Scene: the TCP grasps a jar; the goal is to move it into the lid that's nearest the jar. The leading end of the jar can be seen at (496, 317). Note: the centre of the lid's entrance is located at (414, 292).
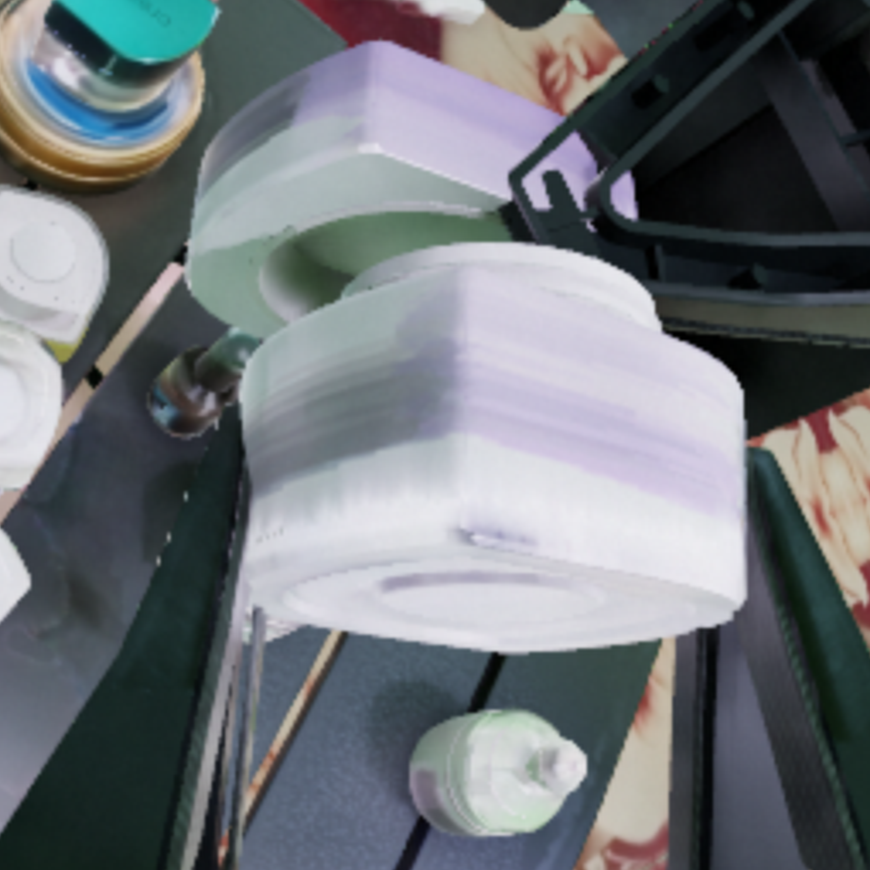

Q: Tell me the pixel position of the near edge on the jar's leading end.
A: (503, 242)
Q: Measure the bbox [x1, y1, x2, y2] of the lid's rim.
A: [258, 212, 571, 355]
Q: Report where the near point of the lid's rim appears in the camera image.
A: (410, 212)
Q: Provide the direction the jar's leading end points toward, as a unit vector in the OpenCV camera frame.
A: [0.03, -0.95, 0.30]
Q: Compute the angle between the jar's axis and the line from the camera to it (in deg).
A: 65.2
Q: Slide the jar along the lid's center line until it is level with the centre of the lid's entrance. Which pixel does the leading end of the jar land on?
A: (496, 261)
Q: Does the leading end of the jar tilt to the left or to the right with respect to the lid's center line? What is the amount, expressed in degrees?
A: 1.1 degrees right
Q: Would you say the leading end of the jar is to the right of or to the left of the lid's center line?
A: Right
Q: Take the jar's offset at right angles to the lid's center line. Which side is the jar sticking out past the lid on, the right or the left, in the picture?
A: right
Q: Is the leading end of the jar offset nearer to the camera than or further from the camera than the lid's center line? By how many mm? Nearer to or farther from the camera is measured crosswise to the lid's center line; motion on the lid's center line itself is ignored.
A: 8.3 mm nearer
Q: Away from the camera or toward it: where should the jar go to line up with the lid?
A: Away from it
